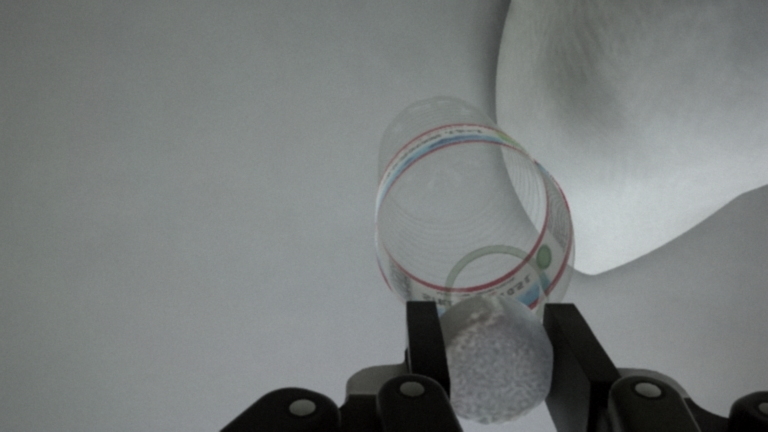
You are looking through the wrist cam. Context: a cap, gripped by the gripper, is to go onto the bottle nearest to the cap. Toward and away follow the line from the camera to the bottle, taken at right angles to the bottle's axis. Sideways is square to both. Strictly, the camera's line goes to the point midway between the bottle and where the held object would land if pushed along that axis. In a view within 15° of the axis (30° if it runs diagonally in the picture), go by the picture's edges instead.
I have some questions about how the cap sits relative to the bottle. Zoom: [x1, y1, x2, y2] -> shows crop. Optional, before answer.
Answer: [370, 182, 620, 432]
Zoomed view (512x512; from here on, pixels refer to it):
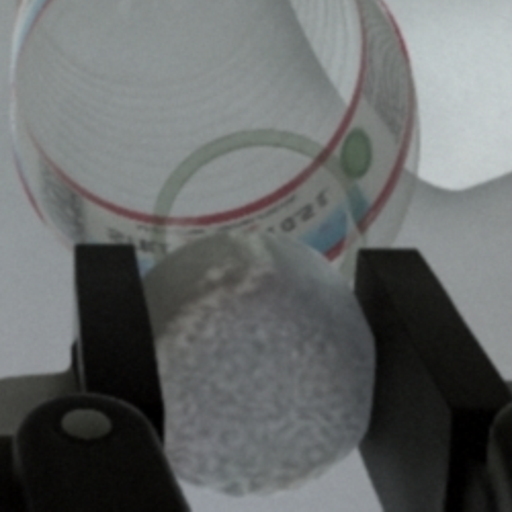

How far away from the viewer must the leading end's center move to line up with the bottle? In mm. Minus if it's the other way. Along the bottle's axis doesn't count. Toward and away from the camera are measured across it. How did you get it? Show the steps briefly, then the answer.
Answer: Leading end at (239, 342), bottle at (273, 267)
Gap along the axis ≈ 10.3 mm
Pushed straight on, it lands at (226, 303)
Its miss has a component of 19.0 px away from the viewer
Scale that way ≈ 7.5 px/mm
Offset = 19.0 / 7.5 = 2.5 mm
Final answer: -2.5

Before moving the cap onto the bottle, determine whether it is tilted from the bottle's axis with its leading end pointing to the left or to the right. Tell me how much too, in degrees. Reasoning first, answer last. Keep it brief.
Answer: Leading end at (239, 342)
10 mm back along its center line: (253, 384)
If it were straight, that would be at (252, 385)
The difference has a component of 1.0 px to the right
At about 9.25 px/mm, that's 1.0 / 9.25 = 0.1 mm
Its rear end leans asin(0.1 / 10) = 1° that way, so its leading end points to the left
Final answer: Left, 1°

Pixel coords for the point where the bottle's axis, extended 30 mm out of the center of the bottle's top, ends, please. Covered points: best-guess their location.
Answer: (323, 391)

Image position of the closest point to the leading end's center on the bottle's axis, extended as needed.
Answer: (288, 305)

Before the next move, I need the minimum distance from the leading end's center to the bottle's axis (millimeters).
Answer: 7.2 mm
